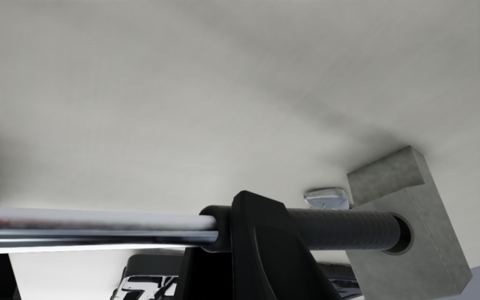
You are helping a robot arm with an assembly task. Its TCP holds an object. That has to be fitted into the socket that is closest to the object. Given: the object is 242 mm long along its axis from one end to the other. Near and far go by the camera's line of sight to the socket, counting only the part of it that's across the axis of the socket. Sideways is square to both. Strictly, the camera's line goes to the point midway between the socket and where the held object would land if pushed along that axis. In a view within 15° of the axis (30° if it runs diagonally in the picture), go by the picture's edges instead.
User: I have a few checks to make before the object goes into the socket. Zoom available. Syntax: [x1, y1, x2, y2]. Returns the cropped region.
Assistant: [290, 130, 450, 290]
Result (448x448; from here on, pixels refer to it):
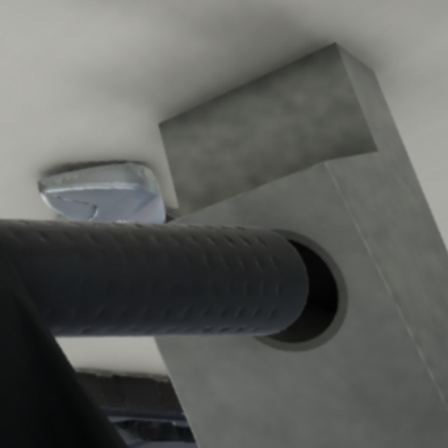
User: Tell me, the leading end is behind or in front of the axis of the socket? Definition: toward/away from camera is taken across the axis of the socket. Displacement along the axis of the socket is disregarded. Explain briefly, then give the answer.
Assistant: Leading end at [258, 280], socket at [282, 290]
Gap along the axis ≈ 17.2 mm
Pushed straight in, it lands at [286, 268]
Its miss has a component of 13.7 px toward the viewer
Scale that way ≈ 4.31 px/mm
Offset = 13.7 / 4.31 = 3.2 mm
Answer: in front
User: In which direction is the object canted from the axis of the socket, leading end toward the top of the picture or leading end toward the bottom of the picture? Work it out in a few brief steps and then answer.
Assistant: Leading end at [258, 280]
50 mm back along its center line: [129, 278]
If it were straight, that would be at [151, 323]
The difference has a component of 50.1 px toward the top of the picture
At about 6.04 px/mm, that's 50.1 / 6.04 = 8.3 mm
Its rear end leans asin(8.3 / 50) = 10° that way, so its leading end points toward the bottom of the picture
Answer: down
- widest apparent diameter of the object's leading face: 110 px
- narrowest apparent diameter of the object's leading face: 99 px
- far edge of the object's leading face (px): [213, 299]
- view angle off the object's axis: 25°
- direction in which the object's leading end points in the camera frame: [0.73, 0.16, 0.66]
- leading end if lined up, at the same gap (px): [254, 302]
